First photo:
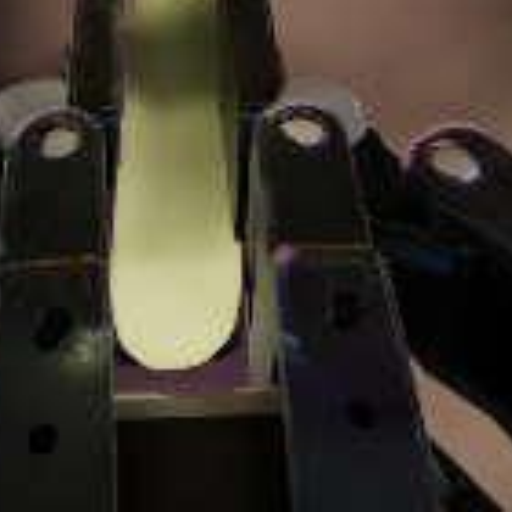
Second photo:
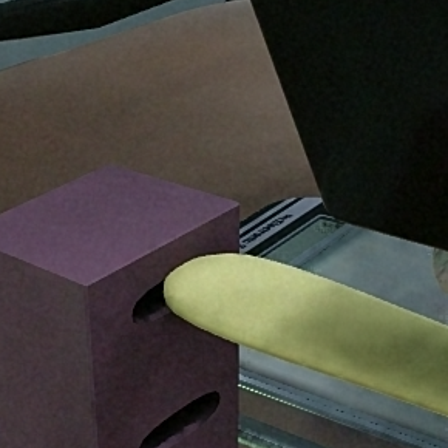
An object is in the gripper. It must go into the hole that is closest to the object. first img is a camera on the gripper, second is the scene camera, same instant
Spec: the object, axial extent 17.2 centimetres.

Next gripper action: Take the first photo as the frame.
Move the object 3.7 mm further from the camera. Then push it straight in.
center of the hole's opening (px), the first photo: [176, 346]
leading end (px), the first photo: [176, 364]
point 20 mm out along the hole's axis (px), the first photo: [176, 256]
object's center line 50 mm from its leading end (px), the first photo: [177, 126]
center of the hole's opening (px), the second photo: [177, 289]
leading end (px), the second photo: [177, 271]
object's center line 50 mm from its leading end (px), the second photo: [438, 369]
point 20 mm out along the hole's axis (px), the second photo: [269, 325]
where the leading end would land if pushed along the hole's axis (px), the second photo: [177, 271]
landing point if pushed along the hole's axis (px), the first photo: [176, 365]
